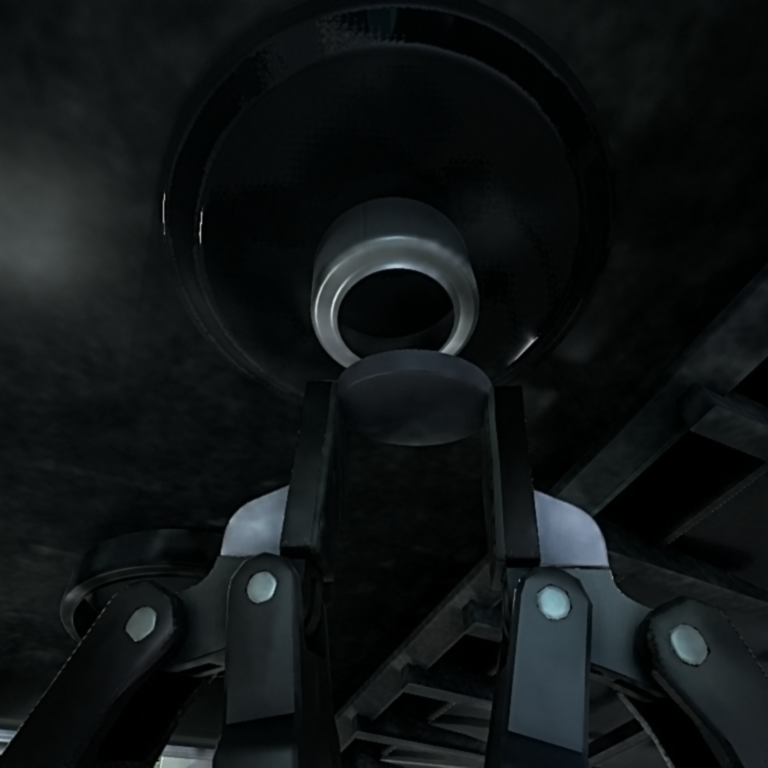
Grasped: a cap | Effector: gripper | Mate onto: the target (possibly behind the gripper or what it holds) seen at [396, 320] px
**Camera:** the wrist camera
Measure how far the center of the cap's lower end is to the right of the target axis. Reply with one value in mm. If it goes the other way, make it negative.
2

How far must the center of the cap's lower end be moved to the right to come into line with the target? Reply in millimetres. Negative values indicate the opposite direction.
-2

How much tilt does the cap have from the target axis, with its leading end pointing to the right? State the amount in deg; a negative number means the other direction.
7.2

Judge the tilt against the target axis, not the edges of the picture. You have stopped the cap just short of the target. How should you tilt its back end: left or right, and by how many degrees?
Right, 7.2°

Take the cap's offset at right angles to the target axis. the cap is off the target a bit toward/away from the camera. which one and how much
away, 2 mm

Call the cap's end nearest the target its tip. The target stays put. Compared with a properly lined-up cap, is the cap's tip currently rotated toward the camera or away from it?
The tip is rotated 19.0° toward the camera.

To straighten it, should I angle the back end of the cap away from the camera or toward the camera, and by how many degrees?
Toward the camera, 19.0 degrees
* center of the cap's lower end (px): (413, 391)
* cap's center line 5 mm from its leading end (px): (413, 411)
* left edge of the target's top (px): (334, 328)
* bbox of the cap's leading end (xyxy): [336, 346, 492, 426]
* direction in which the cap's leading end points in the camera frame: [0.05, -0.86, 0.52]
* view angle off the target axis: 32.6 deg
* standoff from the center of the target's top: 27 mm
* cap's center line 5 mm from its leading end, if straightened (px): (415, 406)
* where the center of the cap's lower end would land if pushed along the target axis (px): (404, 325)
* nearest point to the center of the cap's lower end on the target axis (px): (403, 386)
